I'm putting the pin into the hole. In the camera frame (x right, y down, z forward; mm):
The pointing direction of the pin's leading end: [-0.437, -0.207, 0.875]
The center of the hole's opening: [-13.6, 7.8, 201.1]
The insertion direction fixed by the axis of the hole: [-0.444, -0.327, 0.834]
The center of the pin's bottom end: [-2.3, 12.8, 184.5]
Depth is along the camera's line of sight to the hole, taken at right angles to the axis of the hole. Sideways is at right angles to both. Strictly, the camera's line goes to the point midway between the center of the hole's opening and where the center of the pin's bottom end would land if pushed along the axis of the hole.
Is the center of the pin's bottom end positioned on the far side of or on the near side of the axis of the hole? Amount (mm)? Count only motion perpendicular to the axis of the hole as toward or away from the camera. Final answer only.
far side, 0.6 mm
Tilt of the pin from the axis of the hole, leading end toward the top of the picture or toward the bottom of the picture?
down
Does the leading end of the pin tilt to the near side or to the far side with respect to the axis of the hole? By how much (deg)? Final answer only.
far side, 6°
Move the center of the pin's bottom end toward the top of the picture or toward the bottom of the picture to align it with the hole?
down
